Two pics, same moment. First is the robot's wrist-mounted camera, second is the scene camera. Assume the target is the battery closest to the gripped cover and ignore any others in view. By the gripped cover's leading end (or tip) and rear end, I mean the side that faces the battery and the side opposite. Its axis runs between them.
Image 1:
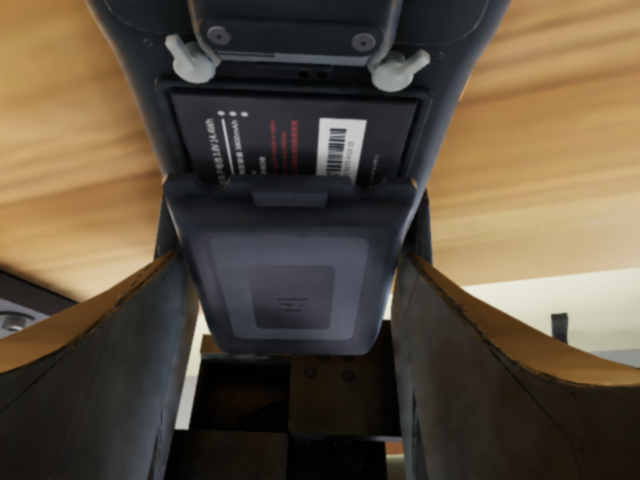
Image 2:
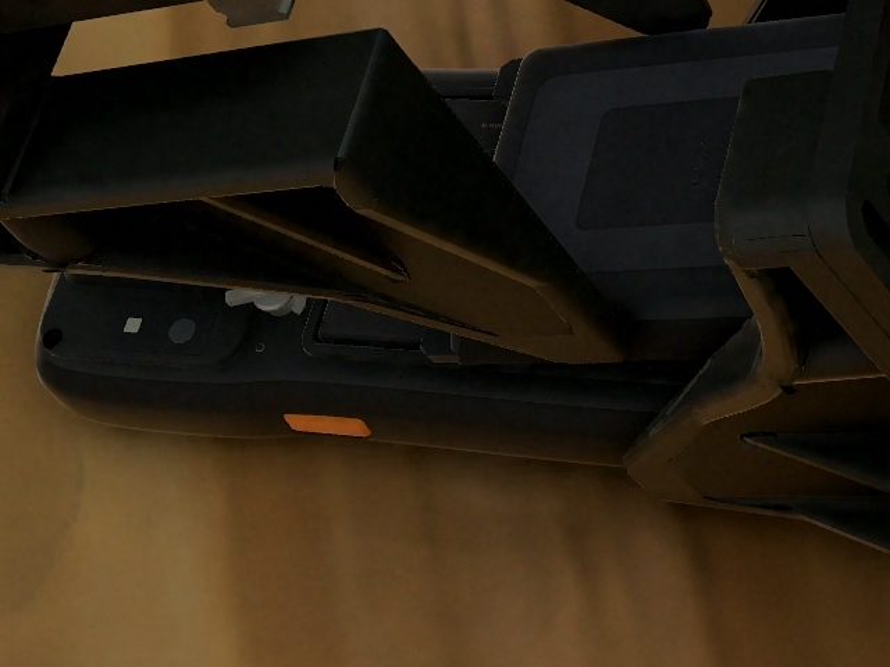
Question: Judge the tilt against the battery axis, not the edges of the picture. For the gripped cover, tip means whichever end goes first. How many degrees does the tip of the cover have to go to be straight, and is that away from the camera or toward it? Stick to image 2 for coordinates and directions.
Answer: 5°, away from the camera
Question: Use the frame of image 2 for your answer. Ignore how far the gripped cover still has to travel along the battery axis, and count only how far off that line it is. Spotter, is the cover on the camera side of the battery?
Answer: Yes
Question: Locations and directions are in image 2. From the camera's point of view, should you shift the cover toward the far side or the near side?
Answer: The far side
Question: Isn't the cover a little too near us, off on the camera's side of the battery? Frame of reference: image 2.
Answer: Yes
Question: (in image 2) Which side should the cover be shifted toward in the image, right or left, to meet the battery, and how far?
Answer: Left, 26 mm
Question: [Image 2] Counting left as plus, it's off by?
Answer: -26 mm
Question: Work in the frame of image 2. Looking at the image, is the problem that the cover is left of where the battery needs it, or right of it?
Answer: It's right of it.
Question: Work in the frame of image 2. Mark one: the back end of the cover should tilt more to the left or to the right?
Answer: right
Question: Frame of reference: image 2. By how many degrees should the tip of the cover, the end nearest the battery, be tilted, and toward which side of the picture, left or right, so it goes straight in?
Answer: 8° to the left
